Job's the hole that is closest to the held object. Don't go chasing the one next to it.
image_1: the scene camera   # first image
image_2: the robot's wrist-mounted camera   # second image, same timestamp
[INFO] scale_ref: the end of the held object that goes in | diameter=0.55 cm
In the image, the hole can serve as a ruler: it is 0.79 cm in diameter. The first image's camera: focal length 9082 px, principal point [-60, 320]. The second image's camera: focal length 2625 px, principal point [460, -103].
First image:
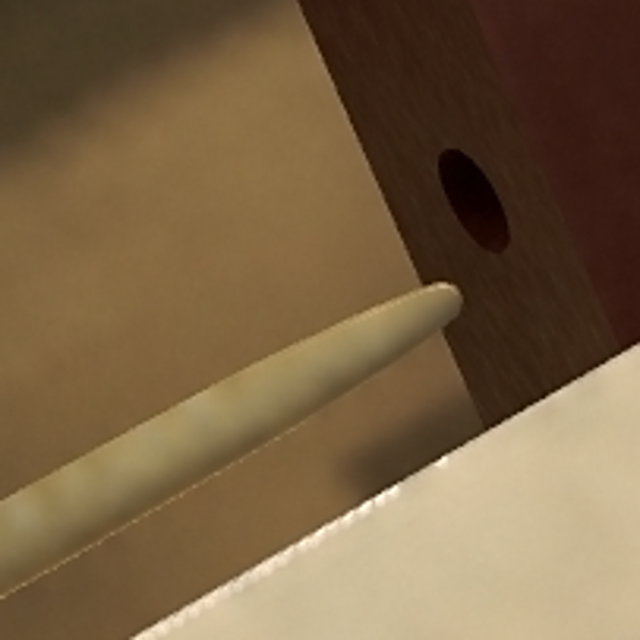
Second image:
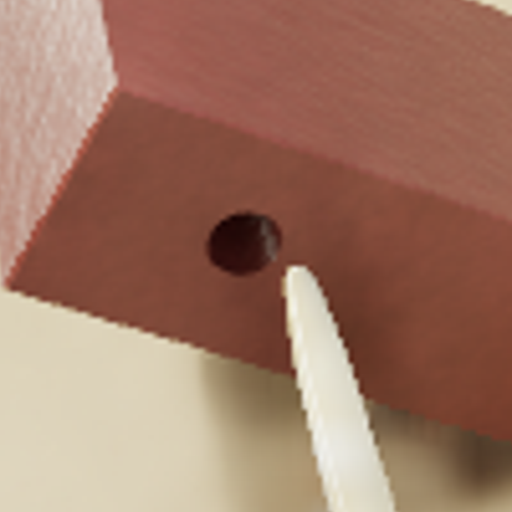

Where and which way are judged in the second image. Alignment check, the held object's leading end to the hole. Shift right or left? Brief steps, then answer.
Leading end at [296, 272], hole at [244, 243]
Gap along the axis ≈ 4.5 mm
Pushed straight in, it lands at [289, 246]
Its miss has a component of 42.3 px right
Scale that way ≈ 9.61 px/mm
Offset = 42.3 / 9.61 = 4.4 mm
So: Left

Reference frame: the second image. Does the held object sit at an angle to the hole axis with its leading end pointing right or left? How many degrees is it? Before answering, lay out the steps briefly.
Leading end at [296, 272]
30 mm back along its center line: [349, 463]
If it were straight, that would be at [351, 463]
The difference has a component of 1.8 px left
At about 10.71 px/mm, that's 1.8 / 10.71 = 0.2 mm
Its tail end leans asin(0.2 / 30) = 0° that way
So: 0°

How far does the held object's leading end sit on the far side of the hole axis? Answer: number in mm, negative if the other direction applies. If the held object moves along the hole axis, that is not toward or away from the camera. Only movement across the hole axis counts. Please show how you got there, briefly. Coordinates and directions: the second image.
The second image: leading end at [296, 272], hole at [244, 243]
The first image: leading end at [456, 294], hole at [473, 201]
Let g be the gap along the axis, d the offset away from the second image's camera, and s the offset to the right in the second image
s ≈ 4.4 mm
In the second image it looks 4.3 mm out along the axis: 0.6 g + 0.8 d - 0.01 s = 4.3
In the first image it looks 4.1 mm out along the axis: 0.92 g + 0.35 d - 0.17 s = 4.1
Solving: g = 4.5 mm, d = 2.1 mm
So: 2.1
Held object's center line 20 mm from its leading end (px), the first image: [213, 430]
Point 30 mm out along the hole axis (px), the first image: [110, 407]
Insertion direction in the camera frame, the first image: [0.82, -0.46, 0.34]
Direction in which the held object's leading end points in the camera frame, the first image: [0.83, -0.45, 0.34]
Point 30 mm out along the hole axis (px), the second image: [293, 429]
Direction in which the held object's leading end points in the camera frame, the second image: [-0.22, -0.48, 0.85]
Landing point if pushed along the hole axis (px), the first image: [509, 263]
